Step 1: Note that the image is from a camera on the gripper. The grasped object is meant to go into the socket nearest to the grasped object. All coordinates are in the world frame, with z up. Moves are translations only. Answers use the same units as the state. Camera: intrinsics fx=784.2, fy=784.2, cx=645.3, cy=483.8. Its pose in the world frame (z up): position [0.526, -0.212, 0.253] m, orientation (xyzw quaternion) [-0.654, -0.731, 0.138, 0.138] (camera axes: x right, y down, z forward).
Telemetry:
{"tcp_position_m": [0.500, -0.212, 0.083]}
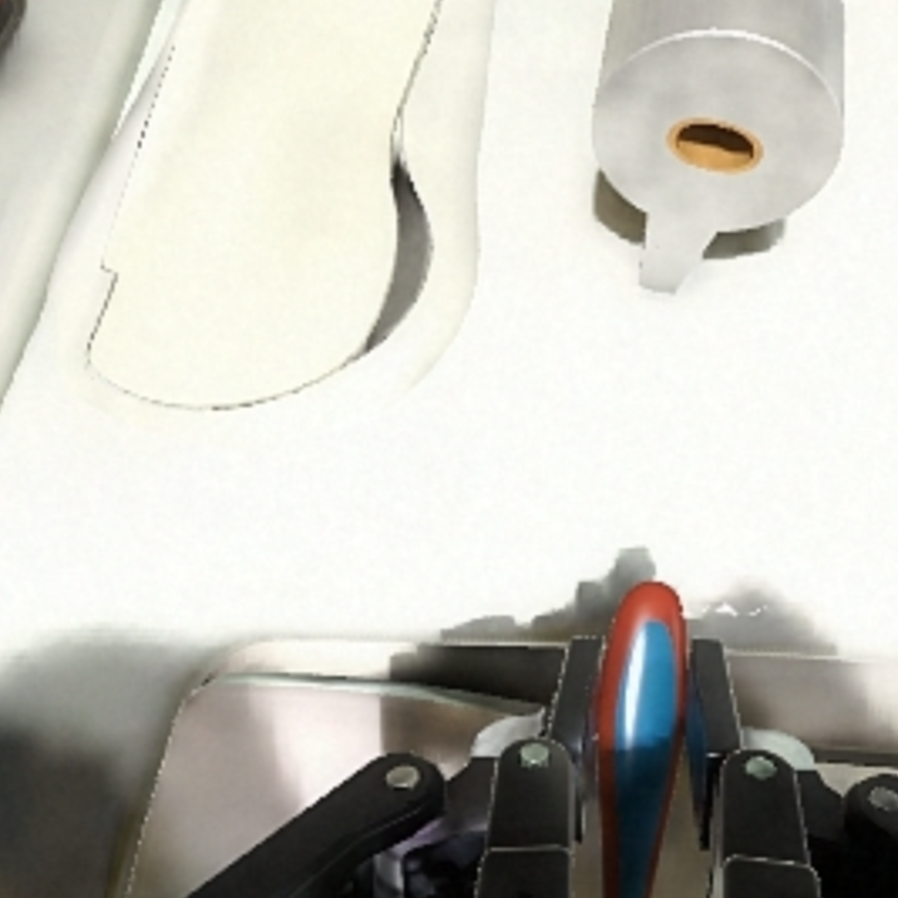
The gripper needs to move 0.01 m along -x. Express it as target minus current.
[-0.010, 0.000, 0.000]
